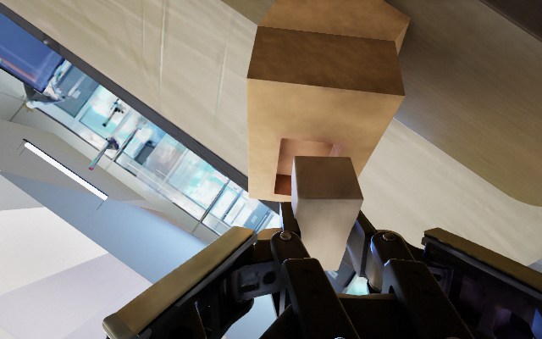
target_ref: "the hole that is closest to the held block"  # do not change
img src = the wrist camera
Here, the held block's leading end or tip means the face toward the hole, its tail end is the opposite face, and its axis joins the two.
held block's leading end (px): (314, 196)
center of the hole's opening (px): (303, 172)
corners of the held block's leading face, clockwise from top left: (293, 155), (351, 156), (330, 229), (284, 228)
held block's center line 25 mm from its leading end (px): (319, 233)
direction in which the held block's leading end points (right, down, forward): [-0.01, -0.67, 0.74]
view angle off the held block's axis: 48 degrees
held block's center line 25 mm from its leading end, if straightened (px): (312, 238)
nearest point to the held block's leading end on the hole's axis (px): (301, 203)
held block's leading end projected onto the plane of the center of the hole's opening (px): (315, 165)
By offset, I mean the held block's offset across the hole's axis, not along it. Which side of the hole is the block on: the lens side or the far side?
the lens side
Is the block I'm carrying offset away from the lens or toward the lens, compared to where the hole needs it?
It's offset toward the lens.
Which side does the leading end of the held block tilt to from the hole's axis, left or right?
left
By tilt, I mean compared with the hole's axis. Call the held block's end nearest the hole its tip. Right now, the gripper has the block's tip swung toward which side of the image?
Left
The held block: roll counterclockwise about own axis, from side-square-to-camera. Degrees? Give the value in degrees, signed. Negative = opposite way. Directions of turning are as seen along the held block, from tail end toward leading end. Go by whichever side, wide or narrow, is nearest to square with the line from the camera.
-14
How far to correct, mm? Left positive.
7.0 mm
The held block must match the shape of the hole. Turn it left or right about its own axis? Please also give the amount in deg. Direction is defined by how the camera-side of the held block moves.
right, 1 degree
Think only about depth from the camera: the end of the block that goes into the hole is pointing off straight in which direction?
Away from the camera
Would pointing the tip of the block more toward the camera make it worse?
No
